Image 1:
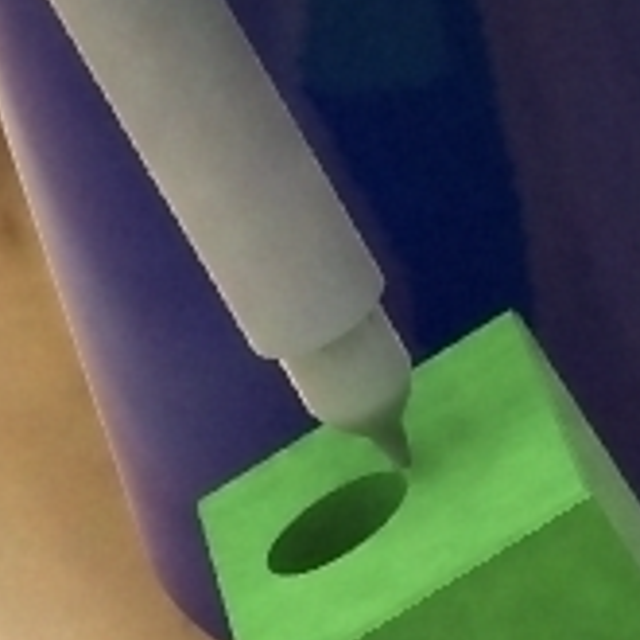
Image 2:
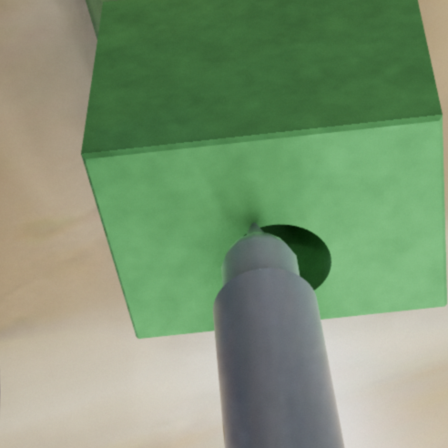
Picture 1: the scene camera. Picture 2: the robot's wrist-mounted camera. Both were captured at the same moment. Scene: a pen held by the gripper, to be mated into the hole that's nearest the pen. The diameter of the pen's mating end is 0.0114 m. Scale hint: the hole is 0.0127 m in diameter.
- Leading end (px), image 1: (406, 465)
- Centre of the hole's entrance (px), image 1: (337, 523)
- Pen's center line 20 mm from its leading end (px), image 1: (289, 260)
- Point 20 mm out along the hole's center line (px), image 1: (202, 318)
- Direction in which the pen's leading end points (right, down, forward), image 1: [0.43, 0.80, 0.41]
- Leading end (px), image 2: (254, 225)
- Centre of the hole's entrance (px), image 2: (279, 263)
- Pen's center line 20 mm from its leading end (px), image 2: (269, 339)
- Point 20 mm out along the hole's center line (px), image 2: (285, 386)
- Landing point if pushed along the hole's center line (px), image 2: (254, 224)
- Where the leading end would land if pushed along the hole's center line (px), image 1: (407, 467)
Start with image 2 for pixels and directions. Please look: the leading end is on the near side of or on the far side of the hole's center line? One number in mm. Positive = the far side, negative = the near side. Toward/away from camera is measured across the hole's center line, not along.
-6.5
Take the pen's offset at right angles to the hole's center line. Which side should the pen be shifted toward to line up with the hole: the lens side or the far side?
the far side
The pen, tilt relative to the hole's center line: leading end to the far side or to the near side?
Far side
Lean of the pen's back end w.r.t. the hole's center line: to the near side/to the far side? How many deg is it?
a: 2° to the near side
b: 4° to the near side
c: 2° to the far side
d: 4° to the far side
b
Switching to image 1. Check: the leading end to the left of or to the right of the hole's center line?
Right
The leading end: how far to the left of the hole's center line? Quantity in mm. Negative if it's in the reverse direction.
-6.9
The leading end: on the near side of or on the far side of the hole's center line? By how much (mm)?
1.6 mm to the far side
